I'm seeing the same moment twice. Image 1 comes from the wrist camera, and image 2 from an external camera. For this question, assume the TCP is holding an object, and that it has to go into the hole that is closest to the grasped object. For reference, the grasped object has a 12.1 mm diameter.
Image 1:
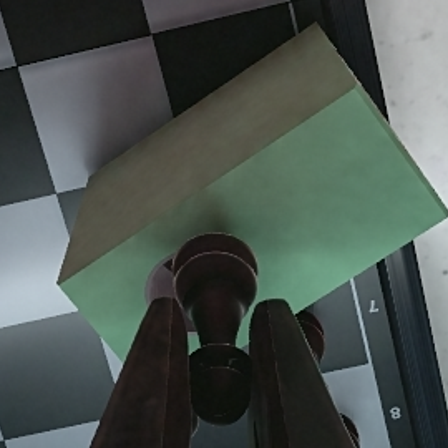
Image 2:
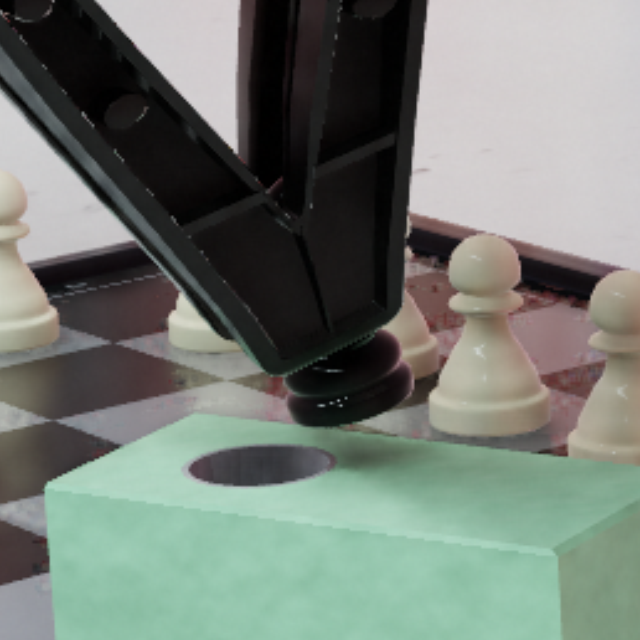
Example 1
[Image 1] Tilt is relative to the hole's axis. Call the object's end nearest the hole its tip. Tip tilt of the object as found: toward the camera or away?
As found, the tip is tilted 12.5° toward the camera.
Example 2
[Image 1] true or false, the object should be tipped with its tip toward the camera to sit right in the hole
false
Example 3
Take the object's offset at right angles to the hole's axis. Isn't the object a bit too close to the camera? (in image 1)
Yes
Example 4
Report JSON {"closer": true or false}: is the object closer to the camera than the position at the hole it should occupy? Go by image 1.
{"closer": true}
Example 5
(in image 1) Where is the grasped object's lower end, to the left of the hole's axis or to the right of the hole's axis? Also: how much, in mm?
3.4 mm right
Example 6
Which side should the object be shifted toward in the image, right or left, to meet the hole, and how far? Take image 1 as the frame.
Left, 3.4 mm
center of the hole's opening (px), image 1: (192, 293)
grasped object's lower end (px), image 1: (214, 263)
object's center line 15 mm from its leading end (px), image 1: (218, 357)
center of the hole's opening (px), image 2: (258, 465)
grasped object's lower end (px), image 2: (353, 402)
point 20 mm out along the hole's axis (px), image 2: (245, 260)
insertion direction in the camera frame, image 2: [0.08, 0.96, 0.27]
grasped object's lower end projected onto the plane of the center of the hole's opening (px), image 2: (356, 459)
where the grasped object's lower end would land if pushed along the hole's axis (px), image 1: (213, 242)
